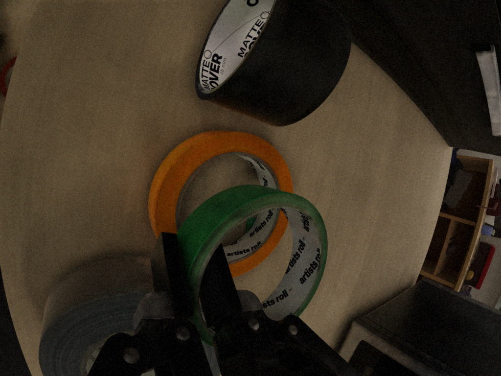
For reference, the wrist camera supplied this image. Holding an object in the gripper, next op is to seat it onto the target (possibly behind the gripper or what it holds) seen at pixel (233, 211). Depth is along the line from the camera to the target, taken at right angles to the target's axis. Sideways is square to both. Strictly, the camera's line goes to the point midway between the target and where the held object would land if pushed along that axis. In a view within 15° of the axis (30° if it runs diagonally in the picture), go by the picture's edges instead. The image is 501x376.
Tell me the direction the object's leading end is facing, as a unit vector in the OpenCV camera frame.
[-0.56, -0.17, 0.81]

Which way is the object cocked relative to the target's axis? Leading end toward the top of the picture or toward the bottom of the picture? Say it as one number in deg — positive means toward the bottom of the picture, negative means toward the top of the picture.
3

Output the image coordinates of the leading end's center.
(242, 262)

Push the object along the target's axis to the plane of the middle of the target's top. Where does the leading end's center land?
(218, 240)

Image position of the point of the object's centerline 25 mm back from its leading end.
(269, 281)

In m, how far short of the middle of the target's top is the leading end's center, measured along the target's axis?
0.0333 m
